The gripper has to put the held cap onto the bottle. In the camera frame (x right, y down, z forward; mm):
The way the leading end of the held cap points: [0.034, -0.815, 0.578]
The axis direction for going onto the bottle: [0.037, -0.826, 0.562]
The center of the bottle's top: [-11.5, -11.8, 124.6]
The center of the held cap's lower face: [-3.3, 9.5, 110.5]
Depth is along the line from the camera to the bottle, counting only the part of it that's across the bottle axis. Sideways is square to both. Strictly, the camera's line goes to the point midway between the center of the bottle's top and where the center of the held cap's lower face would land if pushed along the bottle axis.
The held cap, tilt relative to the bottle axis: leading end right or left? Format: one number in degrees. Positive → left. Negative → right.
0
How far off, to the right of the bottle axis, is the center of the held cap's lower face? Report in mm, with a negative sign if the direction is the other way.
9.1
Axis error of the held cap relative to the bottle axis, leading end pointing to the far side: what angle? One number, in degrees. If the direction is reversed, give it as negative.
1
